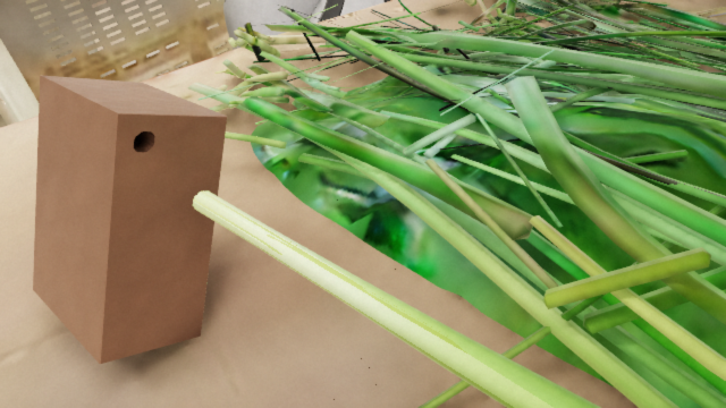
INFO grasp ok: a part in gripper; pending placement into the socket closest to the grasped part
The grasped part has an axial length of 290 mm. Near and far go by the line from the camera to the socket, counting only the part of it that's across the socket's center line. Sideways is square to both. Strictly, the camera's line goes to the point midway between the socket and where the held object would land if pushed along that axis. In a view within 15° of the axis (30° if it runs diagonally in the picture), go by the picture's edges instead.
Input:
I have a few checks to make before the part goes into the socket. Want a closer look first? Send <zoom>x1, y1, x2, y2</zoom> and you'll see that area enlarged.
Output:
<zoom>40, 40, 280, 280</zoom>
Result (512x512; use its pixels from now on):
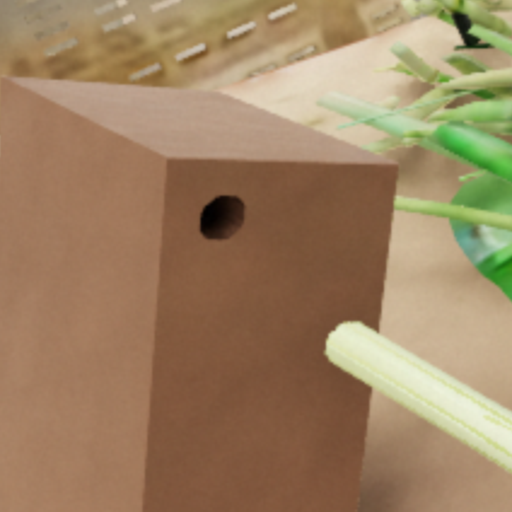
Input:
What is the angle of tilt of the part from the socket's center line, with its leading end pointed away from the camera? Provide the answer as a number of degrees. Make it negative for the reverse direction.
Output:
1
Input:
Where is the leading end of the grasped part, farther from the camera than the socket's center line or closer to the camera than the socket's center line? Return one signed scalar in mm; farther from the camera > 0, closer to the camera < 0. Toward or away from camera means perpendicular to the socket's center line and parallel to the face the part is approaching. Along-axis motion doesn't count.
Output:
5.2
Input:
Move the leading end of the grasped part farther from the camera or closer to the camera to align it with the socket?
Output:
closer
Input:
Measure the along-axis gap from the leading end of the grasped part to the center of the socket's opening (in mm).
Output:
22.3 mm
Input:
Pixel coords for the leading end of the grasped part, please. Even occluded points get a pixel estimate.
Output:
(340, 339)
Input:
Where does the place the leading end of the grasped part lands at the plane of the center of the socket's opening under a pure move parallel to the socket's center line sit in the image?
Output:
(234, 278)
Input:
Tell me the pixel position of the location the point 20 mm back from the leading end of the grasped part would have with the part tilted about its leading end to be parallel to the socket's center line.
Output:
(455, 405)
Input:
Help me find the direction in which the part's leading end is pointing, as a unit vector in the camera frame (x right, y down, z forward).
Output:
[-0.70, -0.32, 0.64]
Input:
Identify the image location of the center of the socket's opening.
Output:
(222, 218)
